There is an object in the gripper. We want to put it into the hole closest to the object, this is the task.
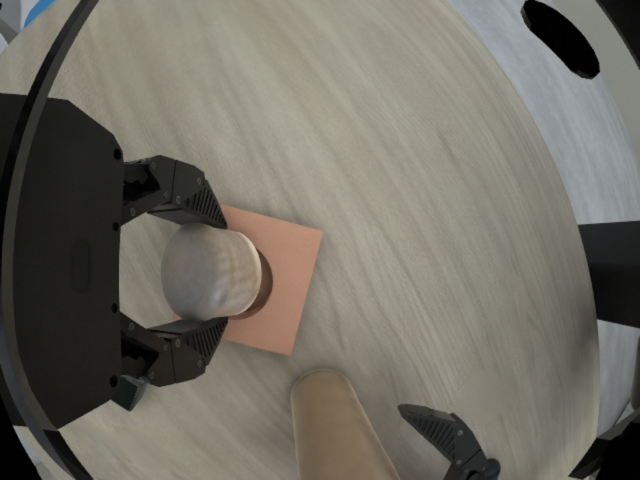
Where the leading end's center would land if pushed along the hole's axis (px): (232, 270)
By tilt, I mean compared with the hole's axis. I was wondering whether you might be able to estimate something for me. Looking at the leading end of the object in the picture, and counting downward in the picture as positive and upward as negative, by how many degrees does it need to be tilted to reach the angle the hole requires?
-5°
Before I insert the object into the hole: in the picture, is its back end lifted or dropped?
Lifted
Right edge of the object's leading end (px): (262, 273)
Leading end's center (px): (228, 273)
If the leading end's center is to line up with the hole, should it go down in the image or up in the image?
Down
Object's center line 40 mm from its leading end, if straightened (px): (216, 279)
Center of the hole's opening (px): (232, 280)
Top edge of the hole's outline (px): (232, 239)
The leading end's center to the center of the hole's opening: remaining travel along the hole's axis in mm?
Unclear when looking along the axis: about 6 to 31 mm. A look from the side would help.
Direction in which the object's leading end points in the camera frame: [0.40, 0.10, 0.91]
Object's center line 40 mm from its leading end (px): (188, 272)
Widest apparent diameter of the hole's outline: 81 px
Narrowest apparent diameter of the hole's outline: 77 px
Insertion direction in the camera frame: [-0.13, 0.01, 0.99]
